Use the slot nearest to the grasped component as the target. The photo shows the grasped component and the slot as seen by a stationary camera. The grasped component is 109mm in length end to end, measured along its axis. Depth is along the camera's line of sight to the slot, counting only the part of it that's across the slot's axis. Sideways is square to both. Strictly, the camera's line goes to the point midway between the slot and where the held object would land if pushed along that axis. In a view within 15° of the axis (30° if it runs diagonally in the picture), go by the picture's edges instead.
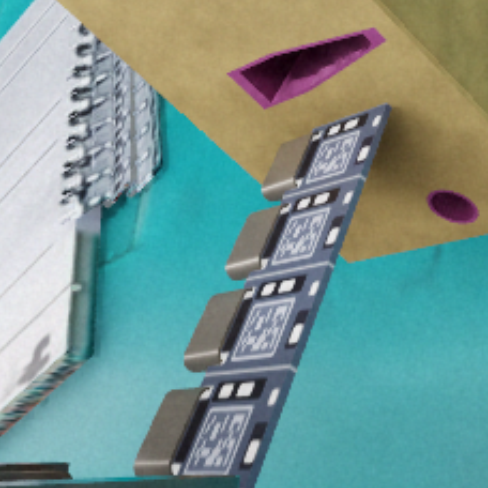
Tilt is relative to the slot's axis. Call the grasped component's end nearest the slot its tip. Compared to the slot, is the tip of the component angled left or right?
Left.

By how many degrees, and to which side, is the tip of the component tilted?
4° to the left

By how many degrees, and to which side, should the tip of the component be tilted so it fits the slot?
4° to the right

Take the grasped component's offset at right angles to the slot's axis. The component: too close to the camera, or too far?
Too far

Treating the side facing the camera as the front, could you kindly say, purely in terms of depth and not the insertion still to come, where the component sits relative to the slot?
Behind it

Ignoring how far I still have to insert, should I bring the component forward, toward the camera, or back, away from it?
I should bring it forward.

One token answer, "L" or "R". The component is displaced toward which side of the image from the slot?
R

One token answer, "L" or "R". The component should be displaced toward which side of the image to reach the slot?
L

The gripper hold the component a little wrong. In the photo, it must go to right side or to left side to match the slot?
Left side
